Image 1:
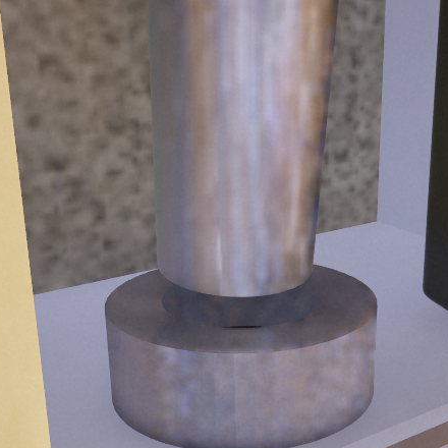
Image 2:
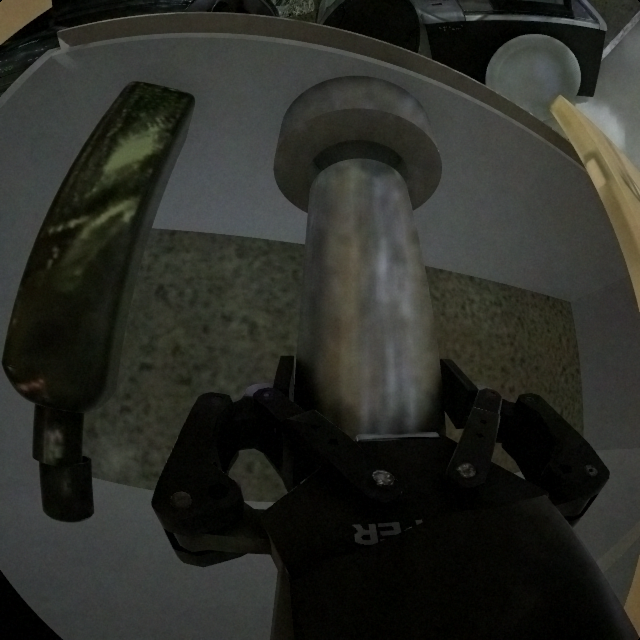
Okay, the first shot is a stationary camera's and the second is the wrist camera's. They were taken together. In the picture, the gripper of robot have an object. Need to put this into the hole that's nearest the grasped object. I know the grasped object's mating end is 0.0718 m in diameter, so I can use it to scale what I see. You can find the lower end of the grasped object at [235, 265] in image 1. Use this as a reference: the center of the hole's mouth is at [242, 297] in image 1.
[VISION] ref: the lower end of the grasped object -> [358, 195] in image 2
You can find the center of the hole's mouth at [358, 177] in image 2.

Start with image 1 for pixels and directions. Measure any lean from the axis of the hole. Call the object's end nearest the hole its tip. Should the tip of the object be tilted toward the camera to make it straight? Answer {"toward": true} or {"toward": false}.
{"toward": true}

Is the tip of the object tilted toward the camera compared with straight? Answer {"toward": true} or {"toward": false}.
{"toward": false}

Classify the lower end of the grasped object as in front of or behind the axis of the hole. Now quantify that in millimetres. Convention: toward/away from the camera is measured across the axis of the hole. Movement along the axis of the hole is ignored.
2 mm behind

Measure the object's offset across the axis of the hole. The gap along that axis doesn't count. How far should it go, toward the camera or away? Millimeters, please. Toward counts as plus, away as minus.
+2 mm

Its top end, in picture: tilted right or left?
right

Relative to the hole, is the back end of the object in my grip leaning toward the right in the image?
Yes
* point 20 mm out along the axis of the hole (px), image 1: [242, 256]
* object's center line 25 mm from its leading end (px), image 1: [237, 214]
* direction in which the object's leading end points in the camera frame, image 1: [-0.07, 0.89, 0.44]
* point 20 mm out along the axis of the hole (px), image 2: [358, 197]
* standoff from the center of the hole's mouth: 15 mm
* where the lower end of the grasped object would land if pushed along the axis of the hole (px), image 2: [358, 180]
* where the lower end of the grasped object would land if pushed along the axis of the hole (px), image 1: [236, 296]
